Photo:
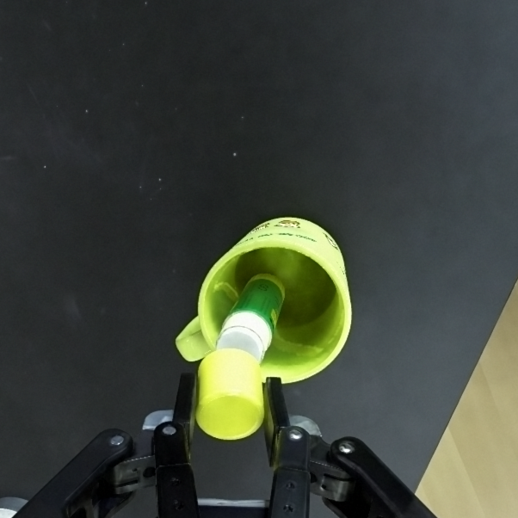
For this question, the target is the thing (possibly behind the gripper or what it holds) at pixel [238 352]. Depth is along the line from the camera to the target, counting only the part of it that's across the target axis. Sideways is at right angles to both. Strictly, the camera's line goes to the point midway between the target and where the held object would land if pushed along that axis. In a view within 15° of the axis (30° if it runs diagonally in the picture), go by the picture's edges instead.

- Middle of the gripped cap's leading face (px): x=229, y=373
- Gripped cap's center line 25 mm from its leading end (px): x=229, y=410
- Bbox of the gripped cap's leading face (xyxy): [198, 348, 260, 396]
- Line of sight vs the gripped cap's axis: 40.6°
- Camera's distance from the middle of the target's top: 23.8 cm
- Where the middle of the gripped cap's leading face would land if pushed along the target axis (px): x=237, y=355
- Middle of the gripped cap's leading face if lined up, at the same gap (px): x=230, y=369
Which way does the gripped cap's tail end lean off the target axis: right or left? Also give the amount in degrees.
Right, 15.9°
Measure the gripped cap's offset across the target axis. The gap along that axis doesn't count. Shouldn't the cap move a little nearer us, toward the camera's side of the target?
Yes
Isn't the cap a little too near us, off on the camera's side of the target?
No
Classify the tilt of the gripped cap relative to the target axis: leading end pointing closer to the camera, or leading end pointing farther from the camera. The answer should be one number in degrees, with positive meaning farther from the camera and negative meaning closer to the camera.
-7.9
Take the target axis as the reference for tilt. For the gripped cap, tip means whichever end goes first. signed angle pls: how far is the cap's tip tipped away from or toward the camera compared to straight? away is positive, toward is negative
-7.9°
